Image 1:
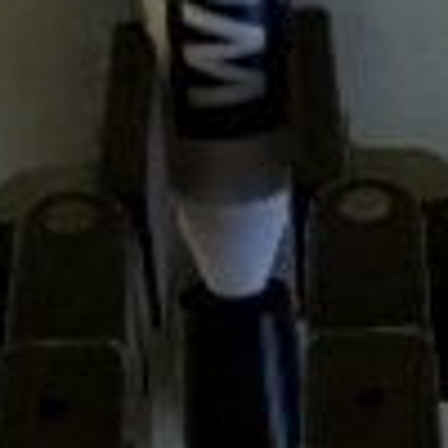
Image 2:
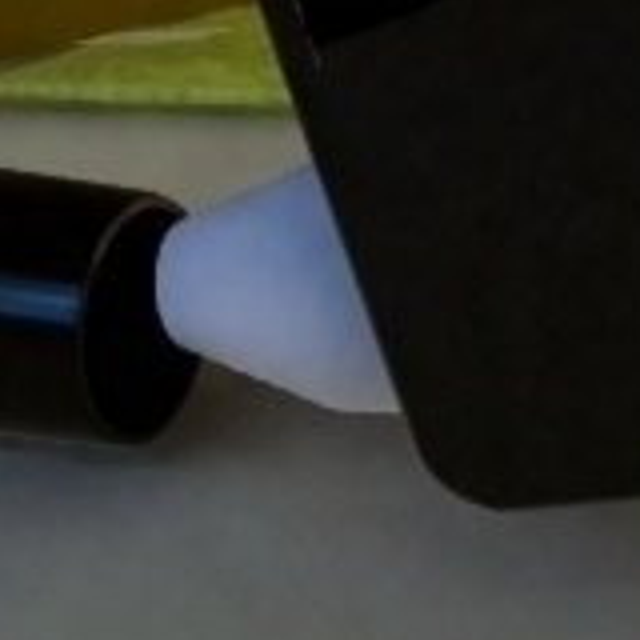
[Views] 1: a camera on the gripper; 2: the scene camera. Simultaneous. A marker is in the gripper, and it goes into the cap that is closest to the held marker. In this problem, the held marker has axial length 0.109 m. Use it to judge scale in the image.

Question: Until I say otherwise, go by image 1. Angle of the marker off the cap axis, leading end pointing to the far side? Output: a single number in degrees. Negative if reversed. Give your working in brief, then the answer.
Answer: If it were straight, the marker would be seen about 65° from end-on
It's seen about 58° from end-on
Its back end leans 65 - 58 = 7° to the near side, so its leading end points to the far side
=> +7

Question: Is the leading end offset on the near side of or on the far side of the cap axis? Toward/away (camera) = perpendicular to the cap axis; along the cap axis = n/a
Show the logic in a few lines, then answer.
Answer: Image 1: leading end at [236, 281], cap at [235, 295]
Image 2: leading end at [192, 283], cap at [148, 321]
Let g be the gap along the axis, d the offset away from image 1's camera, and s the offset to the right in image 1
s ≈ 0.4 mm
In image 1 it looks 2.0 mm out along the axis: 0.9 g + 0.43 d = 2.0
In image 2 it looks -2.7 mm across the axis (down is positive): 0.9 d + 0.45 s = -2.7
Solving: g = 3.8 mm, d = -3.2 mm
=> near side
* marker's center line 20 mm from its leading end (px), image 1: [228, 152]
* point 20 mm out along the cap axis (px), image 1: [225, 163]
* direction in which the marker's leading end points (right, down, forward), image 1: [0.03, 0.93, 0.37]
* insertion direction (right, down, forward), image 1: [0.05, 0.97, 0.26]
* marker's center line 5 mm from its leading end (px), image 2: [264, 282]
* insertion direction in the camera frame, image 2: [-0.81, -0.11, 0.57]
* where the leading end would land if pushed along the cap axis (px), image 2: [139, 277]
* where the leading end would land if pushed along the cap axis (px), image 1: [238, 305]

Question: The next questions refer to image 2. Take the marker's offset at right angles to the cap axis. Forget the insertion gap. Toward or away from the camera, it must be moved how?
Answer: Away from the camera

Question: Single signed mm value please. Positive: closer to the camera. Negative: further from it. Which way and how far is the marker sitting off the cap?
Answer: 1.7
